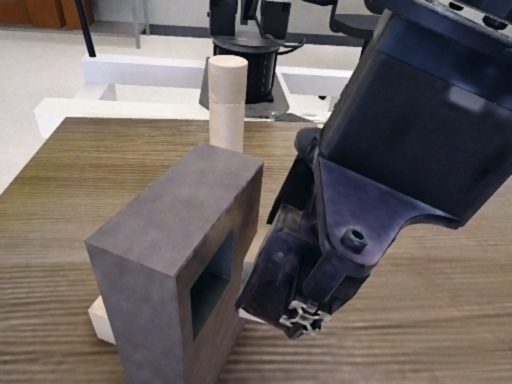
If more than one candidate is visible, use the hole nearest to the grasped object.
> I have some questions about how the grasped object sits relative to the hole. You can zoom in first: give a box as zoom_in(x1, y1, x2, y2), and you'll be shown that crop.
zoom_in(90, 140, 330, 380)
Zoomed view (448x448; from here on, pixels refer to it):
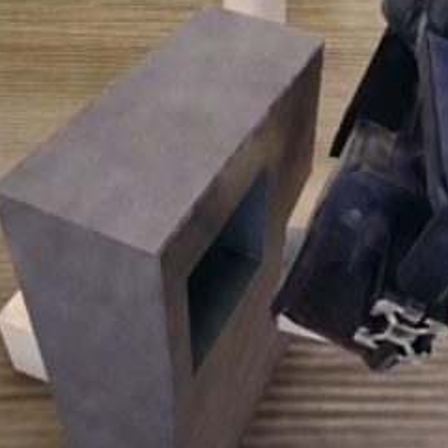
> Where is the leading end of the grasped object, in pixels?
(299, 236)
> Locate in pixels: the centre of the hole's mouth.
(230, 268)
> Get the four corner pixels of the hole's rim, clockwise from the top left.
(267, 163), (262, 260), (193, 378), (186, 279)
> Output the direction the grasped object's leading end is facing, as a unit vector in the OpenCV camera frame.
[-0.97, -0.18, 0.18]
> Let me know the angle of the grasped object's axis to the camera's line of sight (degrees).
81 deg
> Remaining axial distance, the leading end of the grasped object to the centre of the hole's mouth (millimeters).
8.5 mm
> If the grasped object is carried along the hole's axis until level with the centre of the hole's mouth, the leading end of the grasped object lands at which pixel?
(264, 224)
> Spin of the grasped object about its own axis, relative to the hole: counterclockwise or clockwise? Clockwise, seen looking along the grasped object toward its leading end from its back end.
clockwise
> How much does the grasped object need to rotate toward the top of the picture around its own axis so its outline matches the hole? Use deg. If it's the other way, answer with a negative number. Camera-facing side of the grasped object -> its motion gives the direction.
-11
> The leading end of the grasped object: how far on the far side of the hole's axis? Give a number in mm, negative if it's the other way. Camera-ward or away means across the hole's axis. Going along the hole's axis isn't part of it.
12.6
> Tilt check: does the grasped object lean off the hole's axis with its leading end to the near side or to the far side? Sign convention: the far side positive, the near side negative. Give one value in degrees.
-3
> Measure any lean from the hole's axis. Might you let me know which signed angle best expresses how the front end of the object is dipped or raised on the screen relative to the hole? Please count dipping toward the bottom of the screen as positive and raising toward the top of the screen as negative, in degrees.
+7°
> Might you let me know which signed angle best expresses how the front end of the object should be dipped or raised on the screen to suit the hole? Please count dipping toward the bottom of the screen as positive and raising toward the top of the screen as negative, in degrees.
-7°
